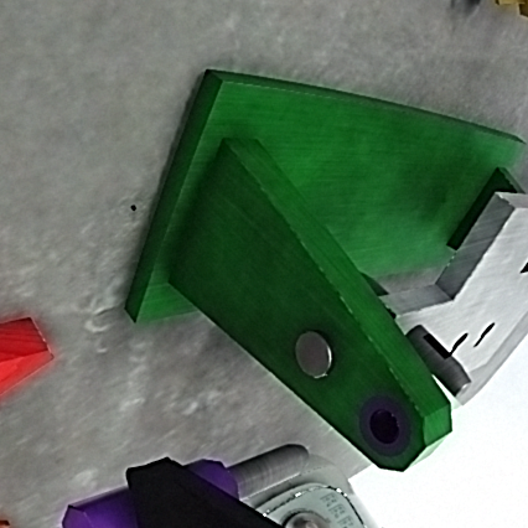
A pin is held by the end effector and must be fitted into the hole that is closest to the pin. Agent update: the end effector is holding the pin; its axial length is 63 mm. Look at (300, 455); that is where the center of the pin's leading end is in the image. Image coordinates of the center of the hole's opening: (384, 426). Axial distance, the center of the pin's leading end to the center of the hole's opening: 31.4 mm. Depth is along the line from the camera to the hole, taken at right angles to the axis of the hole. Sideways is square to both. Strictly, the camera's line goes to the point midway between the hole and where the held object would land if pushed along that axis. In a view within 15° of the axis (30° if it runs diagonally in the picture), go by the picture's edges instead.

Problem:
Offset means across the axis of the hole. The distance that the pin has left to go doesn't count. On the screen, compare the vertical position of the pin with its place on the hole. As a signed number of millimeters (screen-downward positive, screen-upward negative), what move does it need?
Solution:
+3 mm
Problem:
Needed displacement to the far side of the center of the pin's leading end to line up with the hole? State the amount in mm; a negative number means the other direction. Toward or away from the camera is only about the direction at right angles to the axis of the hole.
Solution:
-2
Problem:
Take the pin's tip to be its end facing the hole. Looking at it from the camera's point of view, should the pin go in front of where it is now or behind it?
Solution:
front
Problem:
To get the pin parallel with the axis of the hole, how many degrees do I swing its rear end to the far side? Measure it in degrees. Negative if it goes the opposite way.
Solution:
7
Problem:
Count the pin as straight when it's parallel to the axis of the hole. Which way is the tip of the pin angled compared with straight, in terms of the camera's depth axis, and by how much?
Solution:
Away from the camera, 7°
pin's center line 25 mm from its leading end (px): (230, 485)
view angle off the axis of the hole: 41°
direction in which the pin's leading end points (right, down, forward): [0.68, -0.17, 0.71]
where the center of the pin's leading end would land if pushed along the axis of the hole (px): (376, 420)
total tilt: 7°
